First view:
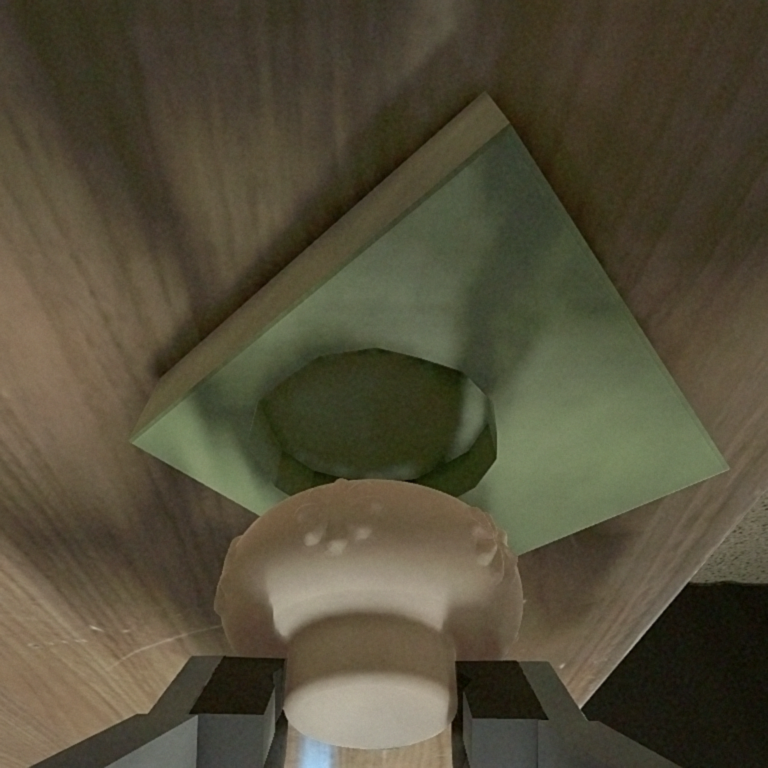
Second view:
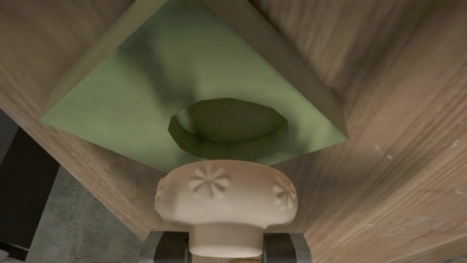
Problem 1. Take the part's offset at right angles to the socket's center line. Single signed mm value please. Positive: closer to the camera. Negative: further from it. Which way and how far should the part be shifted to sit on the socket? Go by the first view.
5
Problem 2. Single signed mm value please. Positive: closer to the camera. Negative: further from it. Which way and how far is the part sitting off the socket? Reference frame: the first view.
-5
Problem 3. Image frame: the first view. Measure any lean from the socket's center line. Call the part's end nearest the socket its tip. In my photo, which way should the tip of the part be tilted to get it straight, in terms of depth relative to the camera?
Toward the camera
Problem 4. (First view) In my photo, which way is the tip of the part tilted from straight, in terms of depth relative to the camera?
Away from the camera
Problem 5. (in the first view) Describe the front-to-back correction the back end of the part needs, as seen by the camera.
Leaning away from the camera
